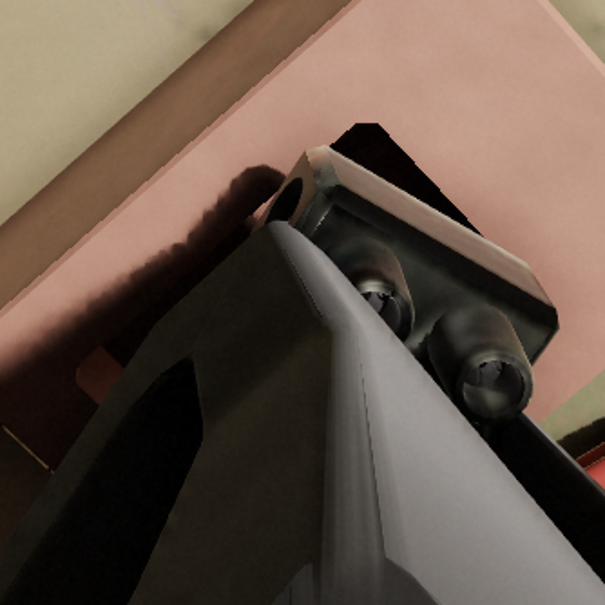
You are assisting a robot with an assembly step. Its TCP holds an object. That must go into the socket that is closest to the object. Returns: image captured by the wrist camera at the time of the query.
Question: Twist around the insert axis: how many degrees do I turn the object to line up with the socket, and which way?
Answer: 16°, clockwise
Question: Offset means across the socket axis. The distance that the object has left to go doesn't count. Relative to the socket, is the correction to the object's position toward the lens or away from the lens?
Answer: Away from the lens
